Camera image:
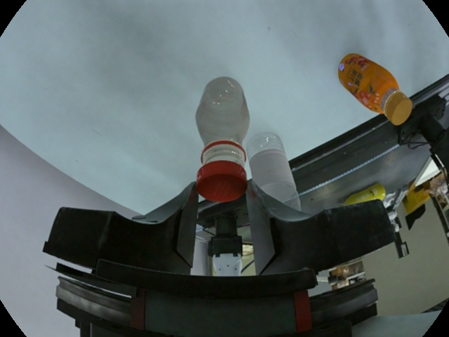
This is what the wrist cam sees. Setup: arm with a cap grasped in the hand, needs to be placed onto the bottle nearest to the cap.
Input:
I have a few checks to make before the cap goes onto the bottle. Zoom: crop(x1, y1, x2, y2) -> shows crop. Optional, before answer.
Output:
crop(180, 130, 280, 230)
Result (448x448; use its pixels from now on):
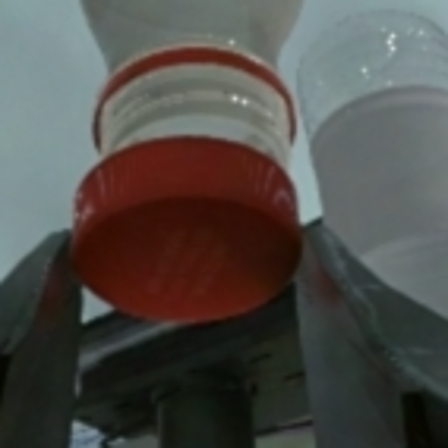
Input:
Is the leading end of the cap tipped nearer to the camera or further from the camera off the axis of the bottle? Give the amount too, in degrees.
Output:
further, 1°
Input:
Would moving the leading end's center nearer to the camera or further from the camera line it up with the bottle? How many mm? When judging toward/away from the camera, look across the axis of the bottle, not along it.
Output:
further, 2.2 mm
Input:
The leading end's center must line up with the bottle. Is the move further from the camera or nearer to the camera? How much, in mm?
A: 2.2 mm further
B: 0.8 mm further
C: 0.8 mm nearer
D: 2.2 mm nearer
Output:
A
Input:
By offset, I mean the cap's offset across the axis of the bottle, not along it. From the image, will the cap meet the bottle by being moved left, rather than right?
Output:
No
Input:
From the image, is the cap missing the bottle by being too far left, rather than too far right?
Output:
Yes
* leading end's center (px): (185, 211)
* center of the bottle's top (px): (196, 177)
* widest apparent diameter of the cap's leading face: 225 px
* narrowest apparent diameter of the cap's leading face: 139 px
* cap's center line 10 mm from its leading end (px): (187, 257)
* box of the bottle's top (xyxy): [104, 115, 287, 230]
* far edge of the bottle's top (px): (197, 231)
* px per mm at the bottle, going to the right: 5.3
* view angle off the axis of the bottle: 51°
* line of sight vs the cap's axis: 52°
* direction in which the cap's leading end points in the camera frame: [-0.03, -0.76, 0.65]
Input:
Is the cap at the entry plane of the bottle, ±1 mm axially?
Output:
no
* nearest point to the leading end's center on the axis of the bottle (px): (197, 218)
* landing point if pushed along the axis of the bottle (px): (184, 170)
